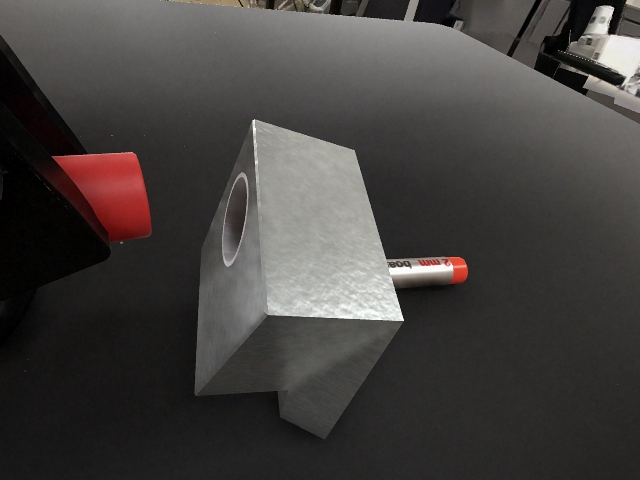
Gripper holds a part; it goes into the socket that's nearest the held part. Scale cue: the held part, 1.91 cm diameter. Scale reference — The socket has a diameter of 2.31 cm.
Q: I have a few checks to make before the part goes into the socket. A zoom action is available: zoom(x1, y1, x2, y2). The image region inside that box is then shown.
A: zoom(40, 50, 320, 330)
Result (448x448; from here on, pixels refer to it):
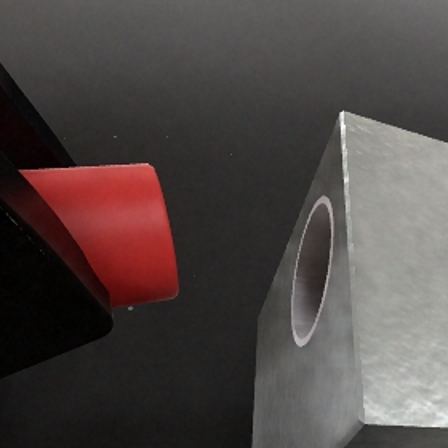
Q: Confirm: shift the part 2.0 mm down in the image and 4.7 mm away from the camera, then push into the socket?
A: Not yet. Tilt the part's tail end 18 deg up in the image and 6 deg away from the camera, pivoting on its leading end. Then make that move, and push it straight in.
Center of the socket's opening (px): (310, 271)
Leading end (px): (164, 232)
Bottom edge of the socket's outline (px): (299, 338)
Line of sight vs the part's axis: 85 deg
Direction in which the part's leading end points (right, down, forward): [0.84, -0.18, 0.51]
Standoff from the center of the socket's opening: 22.5 mm
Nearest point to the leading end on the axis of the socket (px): (162, 246)
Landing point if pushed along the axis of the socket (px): (318, 260)
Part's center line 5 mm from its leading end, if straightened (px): (124, 225)
